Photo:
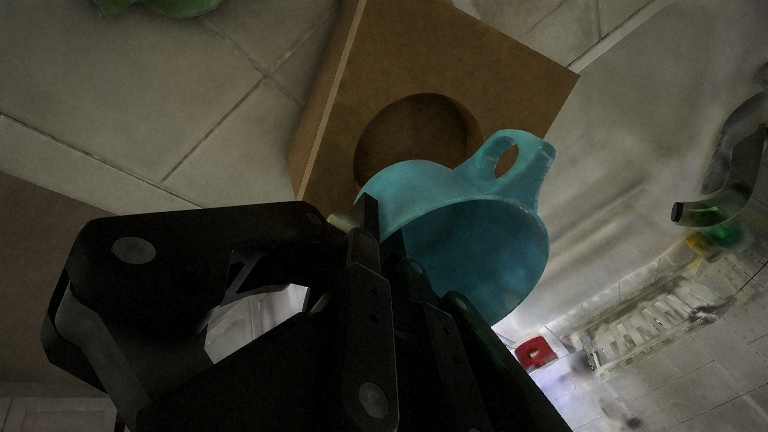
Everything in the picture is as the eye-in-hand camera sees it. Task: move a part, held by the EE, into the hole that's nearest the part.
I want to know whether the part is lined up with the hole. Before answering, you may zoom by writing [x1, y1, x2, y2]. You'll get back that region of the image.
[230, 40, 540, 350]
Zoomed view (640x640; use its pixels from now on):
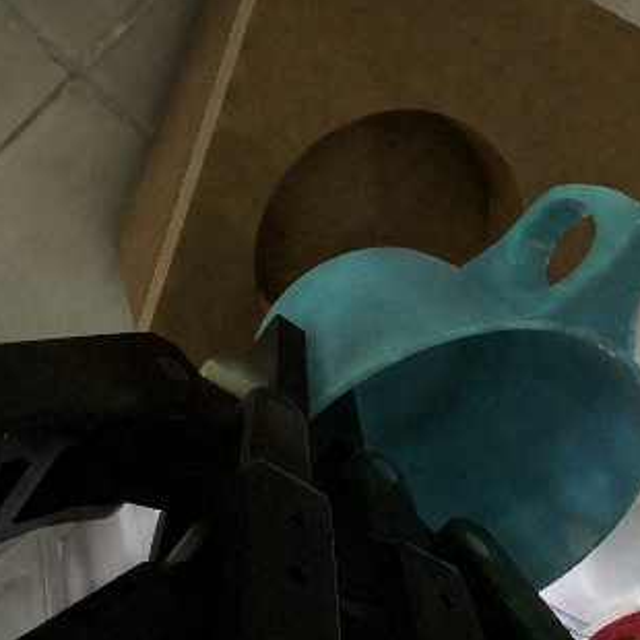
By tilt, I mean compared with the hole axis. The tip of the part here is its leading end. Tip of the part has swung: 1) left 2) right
1
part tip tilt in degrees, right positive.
-3.4
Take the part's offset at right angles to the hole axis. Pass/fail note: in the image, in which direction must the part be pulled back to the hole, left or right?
Right
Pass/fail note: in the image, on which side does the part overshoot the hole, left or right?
Left
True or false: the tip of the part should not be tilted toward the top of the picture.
True
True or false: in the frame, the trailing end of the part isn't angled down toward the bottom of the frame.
False
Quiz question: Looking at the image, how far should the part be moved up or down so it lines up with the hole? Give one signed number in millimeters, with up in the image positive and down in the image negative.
+24 mm
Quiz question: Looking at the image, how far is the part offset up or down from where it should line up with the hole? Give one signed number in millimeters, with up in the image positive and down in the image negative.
-24 mm
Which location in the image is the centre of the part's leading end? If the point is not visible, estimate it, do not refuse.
(365, 348)
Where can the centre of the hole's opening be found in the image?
(393, 257)
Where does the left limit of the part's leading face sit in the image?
(251, 363)
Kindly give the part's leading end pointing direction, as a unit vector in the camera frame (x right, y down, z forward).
[-0.25, -0.59, 0.77]
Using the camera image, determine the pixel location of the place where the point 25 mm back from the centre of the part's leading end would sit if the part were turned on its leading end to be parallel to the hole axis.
(389, 392)
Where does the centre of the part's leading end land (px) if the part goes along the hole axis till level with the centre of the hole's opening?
(357, 334)
